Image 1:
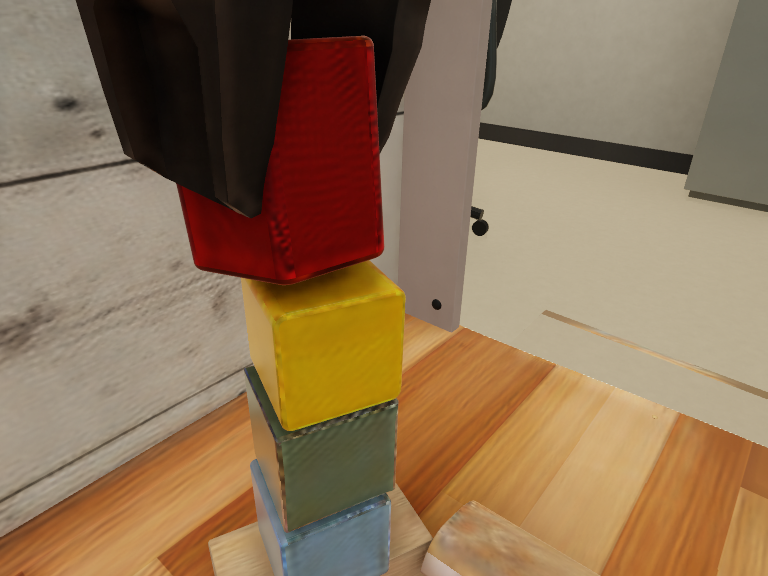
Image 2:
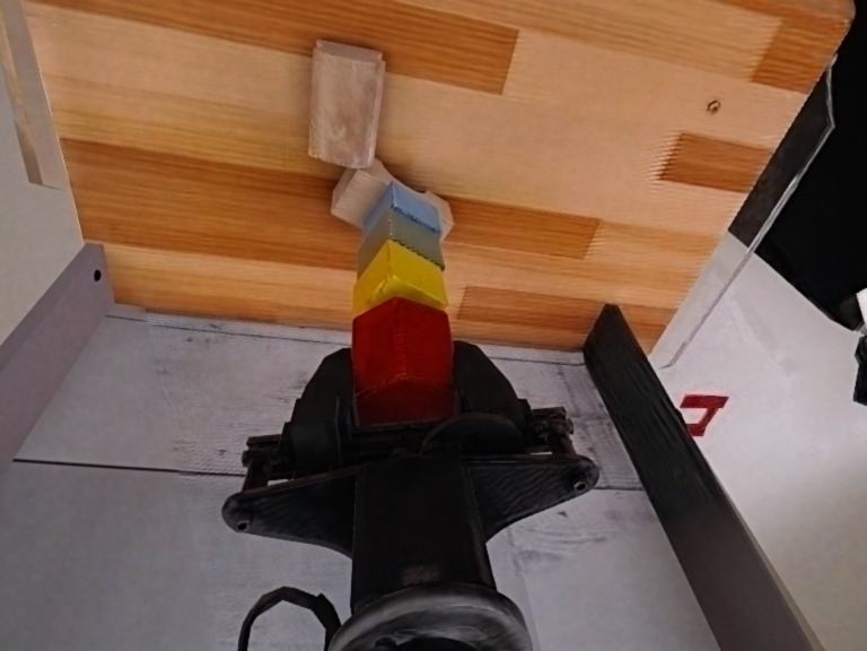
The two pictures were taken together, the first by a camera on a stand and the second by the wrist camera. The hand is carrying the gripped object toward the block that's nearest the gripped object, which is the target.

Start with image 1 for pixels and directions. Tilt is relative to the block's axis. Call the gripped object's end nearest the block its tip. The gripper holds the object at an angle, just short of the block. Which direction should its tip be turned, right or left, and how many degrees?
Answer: Left, 3.6 degrees
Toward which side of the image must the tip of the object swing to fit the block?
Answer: Left
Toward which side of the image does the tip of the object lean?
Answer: Right
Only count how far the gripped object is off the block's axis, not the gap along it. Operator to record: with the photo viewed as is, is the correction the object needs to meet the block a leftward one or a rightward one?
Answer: Rightward
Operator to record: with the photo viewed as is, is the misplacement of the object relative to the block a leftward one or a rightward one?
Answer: Leftward
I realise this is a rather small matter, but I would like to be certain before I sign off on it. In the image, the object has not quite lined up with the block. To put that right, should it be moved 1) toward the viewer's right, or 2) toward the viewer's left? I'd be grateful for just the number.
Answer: 1
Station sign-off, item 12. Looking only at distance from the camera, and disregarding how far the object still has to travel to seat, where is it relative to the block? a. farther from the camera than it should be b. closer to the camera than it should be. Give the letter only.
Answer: a
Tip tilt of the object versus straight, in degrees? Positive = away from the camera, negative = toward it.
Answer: -2.9°
